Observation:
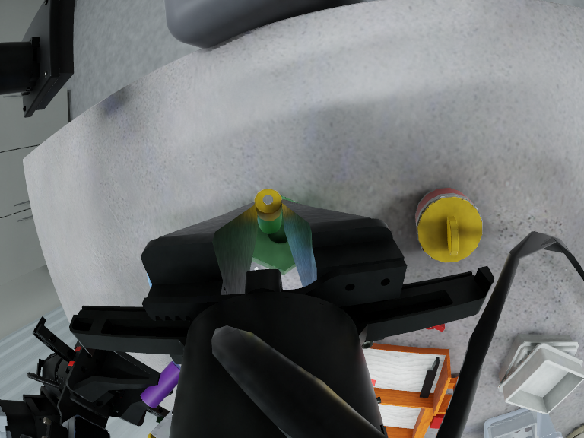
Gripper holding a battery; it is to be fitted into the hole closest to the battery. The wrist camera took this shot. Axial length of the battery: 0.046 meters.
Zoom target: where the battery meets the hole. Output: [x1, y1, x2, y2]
[220, 180, 320, 280]
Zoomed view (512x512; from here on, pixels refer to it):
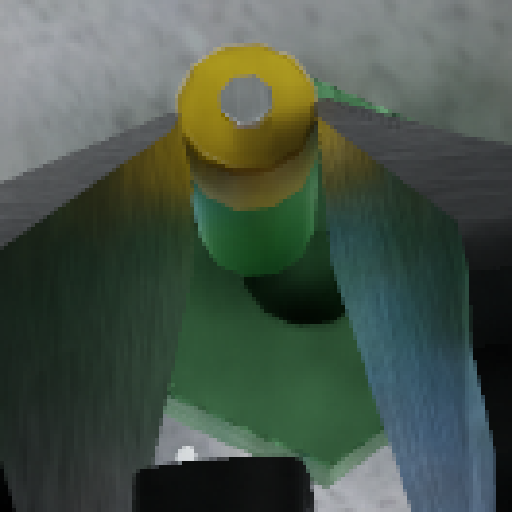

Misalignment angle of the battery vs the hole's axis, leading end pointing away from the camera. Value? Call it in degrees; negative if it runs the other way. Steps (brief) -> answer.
Leading end at (256, 222)
30 mm back along its center line: (250, 148)
If it were straight, that would be at (251, 151)
The difference has a component of 2.9 px away from the camera
At about 7.63 px/mm, that's 2.9 / 7.63 = 0.4 mm
Its tail end leans asin(0.4 / 30) = 1° that way, so its leading end points towards the camera
So: -1

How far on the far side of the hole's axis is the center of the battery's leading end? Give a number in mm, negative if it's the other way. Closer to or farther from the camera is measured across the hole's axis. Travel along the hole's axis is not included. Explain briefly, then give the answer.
Leading end at (256, 222), hole at (307, 259)
Gap along the axis ≈ 2.1 mm
Pushed straight in, it lands at (257, 226)
Its miss has a component of 33.8 px away from the camera
Scale that way ≈ 6.69 px/mm
Offset = 33.8 / 6.69 = 5.1 mm
So: 5.1

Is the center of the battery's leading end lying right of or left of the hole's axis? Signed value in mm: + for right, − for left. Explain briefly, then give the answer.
Leading end at (256, 222), hole at (307, 259)
Gap along the axis ≈ 2.1 mm
Pushed straight in, it lands at (257, 226)
Its miss has a component of 50.2 px left
Scale that way ≈ 6.91 px/mm
Offset = 50.2 / 6.91 = 7.3 mm
So: -7.3
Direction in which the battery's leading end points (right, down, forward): [-0.05, 0.32, 0.95]
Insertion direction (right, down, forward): [-0.05, 0.31, 0.95]
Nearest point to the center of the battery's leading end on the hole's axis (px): (308, 255)
